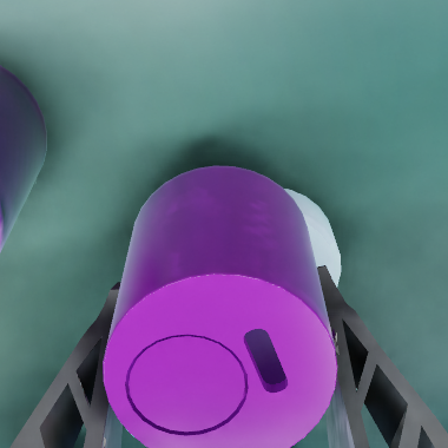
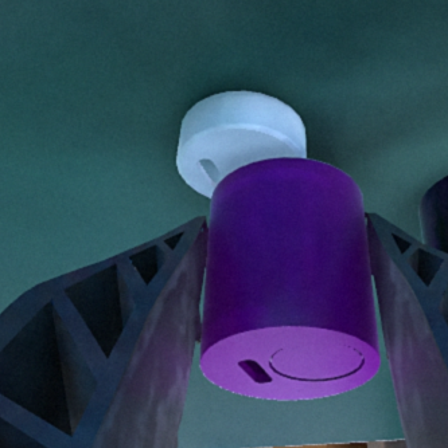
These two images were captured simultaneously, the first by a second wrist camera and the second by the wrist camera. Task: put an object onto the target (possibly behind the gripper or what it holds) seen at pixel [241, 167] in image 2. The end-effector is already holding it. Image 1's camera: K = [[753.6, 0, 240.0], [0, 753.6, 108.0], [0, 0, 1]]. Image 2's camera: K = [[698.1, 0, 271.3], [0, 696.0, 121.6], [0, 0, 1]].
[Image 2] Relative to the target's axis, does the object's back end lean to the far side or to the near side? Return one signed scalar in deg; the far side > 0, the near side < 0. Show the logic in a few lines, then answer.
Leading end at (286, 204)
30 mm back along its center line: (290, 366)
If it were straight, that would be at (285, 366)
The difference has a component of 0.5 px to the far side
At about 2.76 px/mm, that's 0.5 / 2.76 = 0.2 mm
Its back end leans asin(0.2 / 30) = 0° that way
Answer: 0
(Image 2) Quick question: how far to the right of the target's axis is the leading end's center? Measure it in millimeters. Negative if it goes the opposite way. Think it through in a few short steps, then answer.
Leading end at (286, 204), target at (241, 167)
Gap along the axis ≈ 3.0 mm
Pushed straight on, it lands at (287, 191)
Its miss has a component of 46.5 px right
Scale that way ≈ 5.57 px/mm
Offset = 46.5 / 5.57 = 8.3 mm
Answer: +8.3
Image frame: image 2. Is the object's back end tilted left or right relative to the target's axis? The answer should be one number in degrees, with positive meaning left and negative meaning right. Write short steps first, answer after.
Leading end at (286, 204)
30 mm back along its center line: (290, 366)
If it were straight, that would be at (285, 366)
The difference has a component of 5.1 px right
At about 6.62 px/mm, that's 5.1 / 6.62 = 0.8 mm
Its back end leans asin(0.8 / 30) = 2° that way, so its leading end points left
Answer: -2
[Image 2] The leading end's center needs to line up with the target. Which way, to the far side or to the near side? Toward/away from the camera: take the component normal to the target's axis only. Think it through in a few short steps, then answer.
Image 2: leading end at (286, 204), target at (241, 167)
Image 1: leading end at (220, 246), target at (270, 271)
Let g be the gap along the axis, d the offset away from image 2's camera, and s the offset to the right in image 2
s ≈ 8.3 mm
In image 2 it looks 6.0 mm out along the axis: 0.78 g + 0.62 d - 0.03 s = 6.0
In image 1 it looks -5.0 mm out along the axis: 0.53 g - 0.83 d - 0.16 s = -5.0
Solving: g = 3.0 mm, d = 6.3 mm
Answer: Near side
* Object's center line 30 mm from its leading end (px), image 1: (220, 375)
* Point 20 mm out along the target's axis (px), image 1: (283, 351)
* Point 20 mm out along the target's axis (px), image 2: (234, 267)
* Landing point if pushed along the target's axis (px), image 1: (220, 236)
